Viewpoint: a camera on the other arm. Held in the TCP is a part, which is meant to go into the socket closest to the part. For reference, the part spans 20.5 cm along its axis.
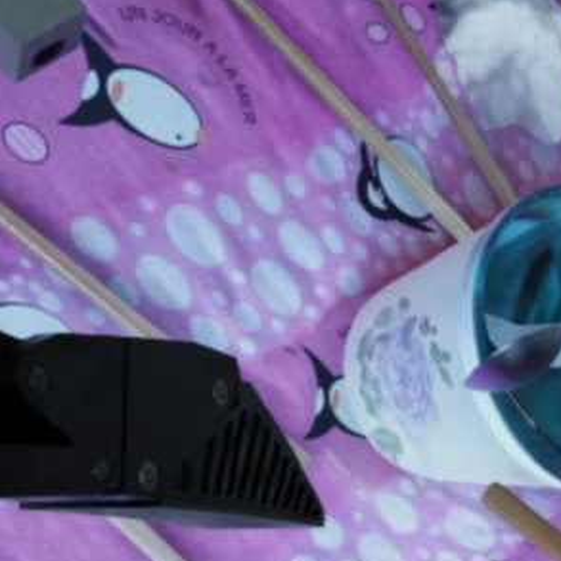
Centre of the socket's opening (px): (48, 53)
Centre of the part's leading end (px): (486, 489)
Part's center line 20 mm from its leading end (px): (526, 521)
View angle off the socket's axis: 71 degrees
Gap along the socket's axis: 198 mm
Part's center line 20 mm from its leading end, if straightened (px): (522, 524)
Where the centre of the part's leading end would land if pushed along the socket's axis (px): (45, 51)
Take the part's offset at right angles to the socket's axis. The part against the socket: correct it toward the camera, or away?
away
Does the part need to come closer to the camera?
No.
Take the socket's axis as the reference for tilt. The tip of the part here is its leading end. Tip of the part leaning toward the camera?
No
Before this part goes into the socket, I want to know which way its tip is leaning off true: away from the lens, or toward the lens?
Away from the lens
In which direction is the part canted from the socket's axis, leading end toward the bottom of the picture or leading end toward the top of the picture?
Down
